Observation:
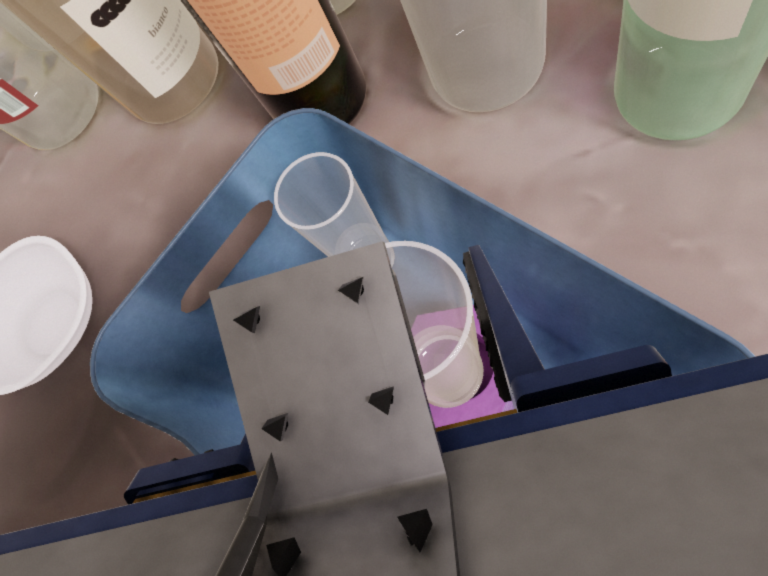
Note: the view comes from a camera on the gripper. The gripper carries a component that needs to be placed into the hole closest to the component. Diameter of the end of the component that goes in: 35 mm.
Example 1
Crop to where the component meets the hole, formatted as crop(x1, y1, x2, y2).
crop(370, 300, 540, 470)
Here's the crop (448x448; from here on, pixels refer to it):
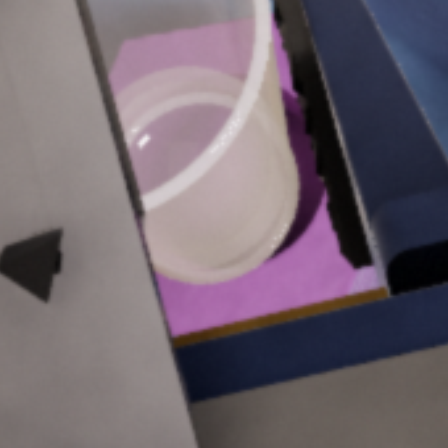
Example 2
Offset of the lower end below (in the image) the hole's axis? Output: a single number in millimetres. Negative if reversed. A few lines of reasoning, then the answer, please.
Lower end at [202, 187], hole at [226, 168]
Gap along the axis ≈ 3.9 mm
Pushed straight in, it lands at [206, 191]
Its miss has a component of 21.4 px down in the image
Scale that way ≈ 5.51 px/mm
Offset = 21.4 / 5.51 = 3.9 mm
Final answer: +3.9
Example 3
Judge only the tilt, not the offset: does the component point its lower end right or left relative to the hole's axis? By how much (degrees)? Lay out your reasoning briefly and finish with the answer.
Lower end at [202, 187]
50 mm back along its center line: [153, 127]
If it were straight, that would be at [142, 124]
The difference has a component of 10.5 px right
At about 6.67 px/mm, that's 10.5 / 6.67 = 1.6 mm
Its rear end leans asin(1.6 / 50) = 2° that way, so its lower end points left
Final answer: 2° left
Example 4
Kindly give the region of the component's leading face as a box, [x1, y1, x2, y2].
[108, 94, 299, 284]
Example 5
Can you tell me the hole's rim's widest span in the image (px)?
198
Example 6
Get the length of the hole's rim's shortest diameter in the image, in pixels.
194
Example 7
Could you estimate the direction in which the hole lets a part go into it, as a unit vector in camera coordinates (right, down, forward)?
[0.28, 0.32, 0.91]
